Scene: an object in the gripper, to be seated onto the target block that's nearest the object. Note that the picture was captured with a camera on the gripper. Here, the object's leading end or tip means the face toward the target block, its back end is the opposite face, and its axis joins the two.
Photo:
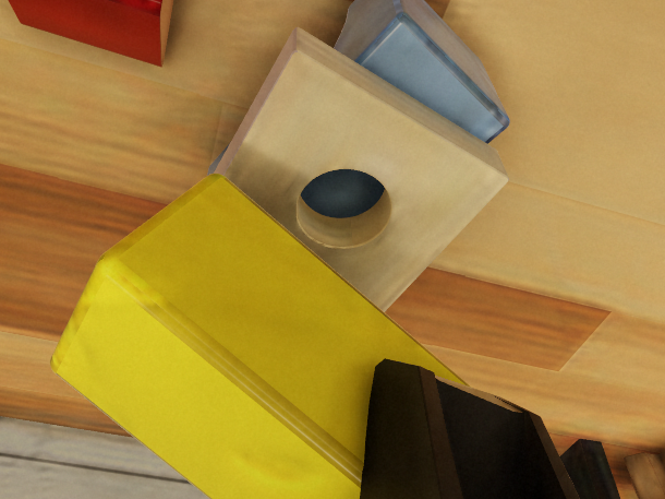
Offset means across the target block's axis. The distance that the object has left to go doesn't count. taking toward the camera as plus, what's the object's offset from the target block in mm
-11.7 mm

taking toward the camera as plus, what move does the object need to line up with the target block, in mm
+11.7 mm

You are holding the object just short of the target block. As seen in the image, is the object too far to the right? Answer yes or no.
No

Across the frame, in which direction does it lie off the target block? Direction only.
left

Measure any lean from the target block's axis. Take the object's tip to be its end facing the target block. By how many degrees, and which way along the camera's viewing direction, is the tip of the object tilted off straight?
9.1° away from the camera

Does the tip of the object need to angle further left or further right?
Further left
